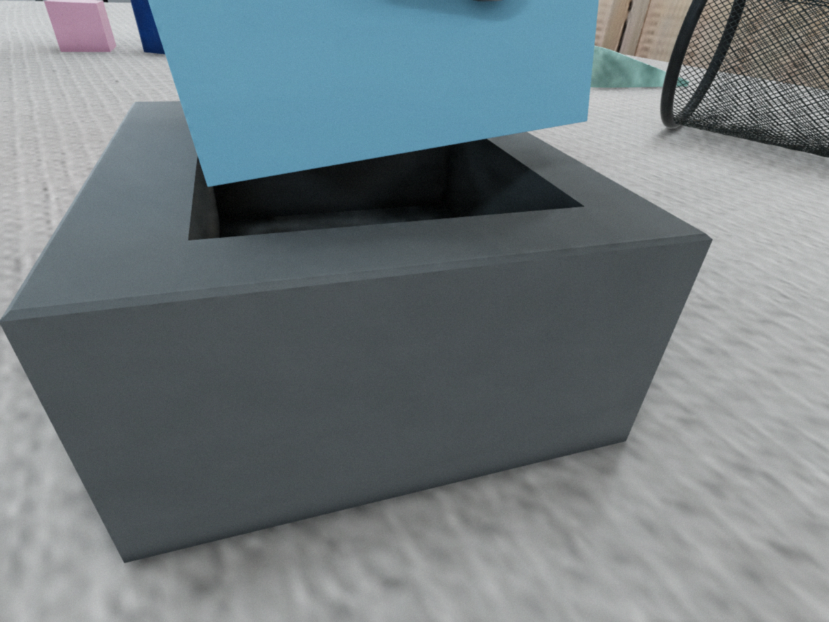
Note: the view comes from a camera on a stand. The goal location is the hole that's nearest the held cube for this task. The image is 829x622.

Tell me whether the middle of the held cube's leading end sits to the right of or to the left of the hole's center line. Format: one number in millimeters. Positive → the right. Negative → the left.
+1
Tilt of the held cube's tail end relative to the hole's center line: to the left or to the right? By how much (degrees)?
8° left
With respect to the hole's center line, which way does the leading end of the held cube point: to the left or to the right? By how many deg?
8° right
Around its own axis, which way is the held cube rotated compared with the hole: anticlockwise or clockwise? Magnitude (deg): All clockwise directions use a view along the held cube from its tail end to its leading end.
1° anticlockwise
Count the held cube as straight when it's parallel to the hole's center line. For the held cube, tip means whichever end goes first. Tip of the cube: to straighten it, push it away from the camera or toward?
Away
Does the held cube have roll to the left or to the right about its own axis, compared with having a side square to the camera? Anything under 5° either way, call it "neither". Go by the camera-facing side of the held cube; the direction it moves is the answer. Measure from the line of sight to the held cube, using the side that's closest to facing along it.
right
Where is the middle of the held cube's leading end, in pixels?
[367, 118]
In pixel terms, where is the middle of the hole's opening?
[364, 157]
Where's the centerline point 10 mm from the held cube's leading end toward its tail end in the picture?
[359, 51]
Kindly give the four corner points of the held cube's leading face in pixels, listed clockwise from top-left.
[213, 117], [451, 82], [589, 121], [207, 187]
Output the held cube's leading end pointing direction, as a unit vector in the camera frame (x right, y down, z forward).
[0.09, 0.84, 0.53]
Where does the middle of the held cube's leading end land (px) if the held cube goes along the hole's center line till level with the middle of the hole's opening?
[368, 156]
